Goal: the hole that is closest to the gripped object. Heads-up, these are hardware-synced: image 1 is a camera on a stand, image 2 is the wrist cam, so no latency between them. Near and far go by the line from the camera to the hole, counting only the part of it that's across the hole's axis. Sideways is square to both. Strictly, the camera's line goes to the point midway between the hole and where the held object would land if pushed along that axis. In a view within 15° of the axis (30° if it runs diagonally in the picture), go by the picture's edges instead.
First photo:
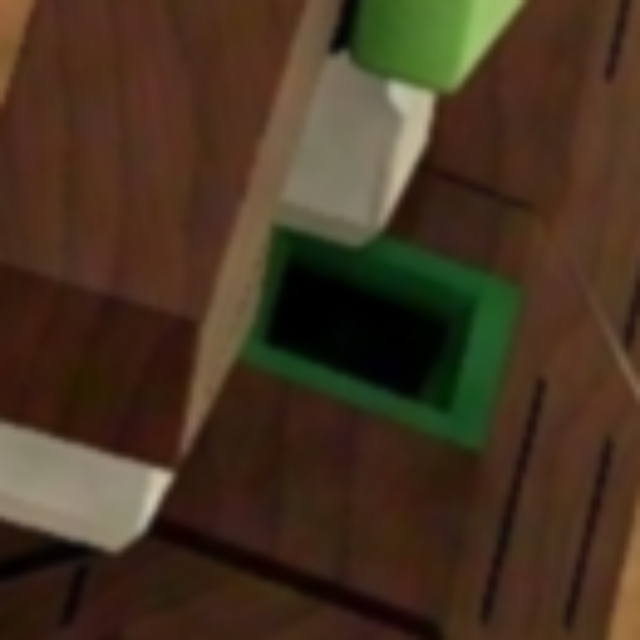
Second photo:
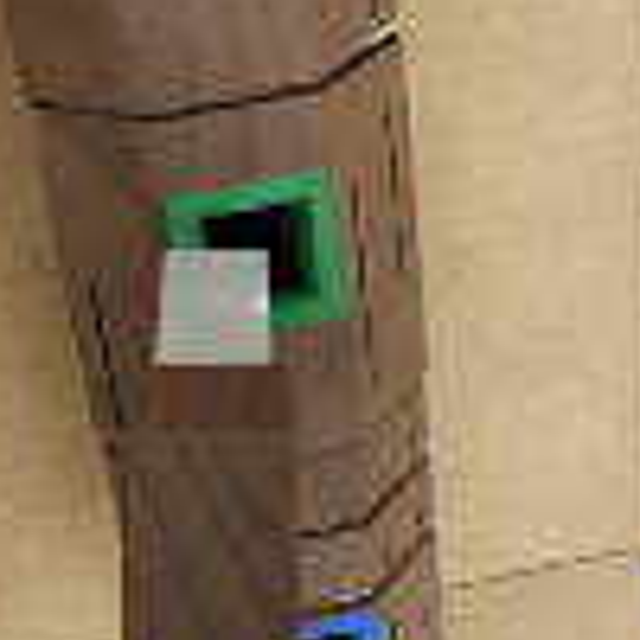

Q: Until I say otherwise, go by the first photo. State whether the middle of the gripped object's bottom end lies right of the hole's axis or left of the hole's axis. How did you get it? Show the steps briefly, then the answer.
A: Leading end at (317, 201), hole at (365, 317)
Gap along the axis ≈ 6.9 mm
Pushed straight in, it lands at (285, 274)
Its miss has a component of 90.3 px left
Scale that way ≈ 13.98 px/mm
Offset = 90.3 / 13.98 = 6.5 mm
Answer: left
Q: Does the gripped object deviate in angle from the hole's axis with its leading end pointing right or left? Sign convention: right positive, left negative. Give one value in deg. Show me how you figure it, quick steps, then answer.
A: Leading end at (317, 201)
10 mm back along its center line: (338, 87)
If it were straight, that would be at (363, 92)
The difference has a component of 25.1 px left
At about 14.21 px/mm, that's 25.1 / 14.21 = 1.8 mm
Its back end leans asin(1.8 / 10) = 10° that way, so its leading end points right
Answer: +10
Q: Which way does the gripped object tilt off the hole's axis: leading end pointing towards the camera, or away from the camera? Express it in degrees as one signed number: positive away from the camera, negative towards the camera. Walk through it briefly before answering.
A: Leading end at (317, 201)
10 mm back along its center line: (338, 87)
If it were straight, that would be at (363, 92)
The difference has a component of 3.2 px towards the camera
At about 7.75 px/mm, that's 3.2 / 7.75 = 0.4 mm
Its back end leans asin(0.4 / 10) = 2° that way, so its leading end points away from the camera
Answer: +2
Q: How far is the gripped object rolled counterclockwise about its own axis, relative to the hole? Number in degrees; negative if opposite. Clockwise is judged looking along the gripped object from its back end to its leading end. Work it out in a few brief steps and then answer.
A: Across its leading end, its midline runs from (249, 181) to (384, 221)
Matched to the hole, that would run from (248, 185) to (385, 216)
So it's rolled about 6° clockwise
Answer: -6
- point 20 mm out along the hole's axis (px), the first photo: (459, 102)
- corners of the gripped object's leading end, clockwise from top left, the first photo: (269, 144), (402, 183), (365, 258), (230, 218)
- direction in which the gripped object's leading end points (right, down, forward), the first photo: [-0.18, 0.76, 0.62]
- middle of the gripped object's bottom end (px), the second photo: (216, 281)
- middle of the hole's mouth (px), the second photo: (257, 259)
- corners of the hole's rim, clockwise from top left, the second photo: (195, 219), (305, 198), (316, 297), (210, 318)
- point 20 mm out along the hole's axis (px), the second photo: (290, 329)
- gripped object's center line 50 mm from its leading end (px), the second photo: (211, 535)
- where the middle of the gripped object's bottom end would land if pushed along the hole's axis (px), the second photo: (207, 258)
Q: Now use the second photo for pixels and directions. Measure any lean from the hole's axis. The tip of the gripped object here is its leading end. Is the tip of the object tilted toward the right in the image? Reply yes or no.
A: yes
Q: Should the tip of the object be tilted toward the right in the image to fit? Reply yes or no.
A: no
